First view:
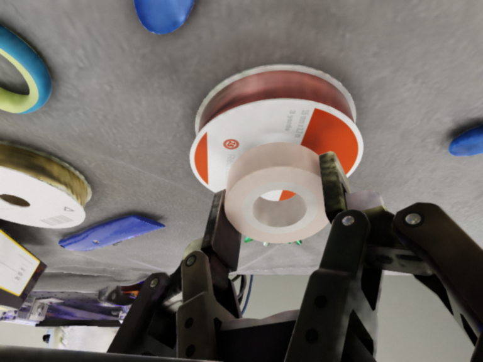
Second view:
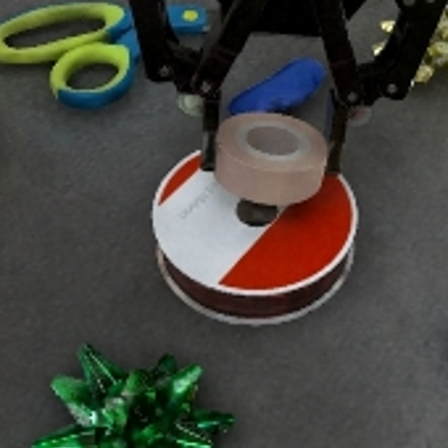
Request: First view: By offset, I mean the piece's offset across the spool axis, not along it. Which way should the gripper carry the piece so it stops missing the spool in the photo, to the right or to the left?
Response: It should carry it to the left.

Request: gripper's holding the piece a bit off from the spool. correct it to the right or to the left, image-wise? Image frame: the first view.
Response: to the left

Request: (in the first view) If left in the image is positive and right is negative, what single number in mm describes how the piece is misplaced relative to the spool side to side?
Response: -0.9 mm

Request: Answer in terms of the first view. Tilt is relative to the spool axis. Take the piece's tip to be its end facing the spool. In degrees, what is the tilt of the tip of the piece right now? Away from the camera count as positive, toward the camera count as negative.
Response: +17°

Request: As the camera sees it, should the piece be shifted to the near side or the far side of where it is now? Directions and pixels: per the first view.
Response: the far side
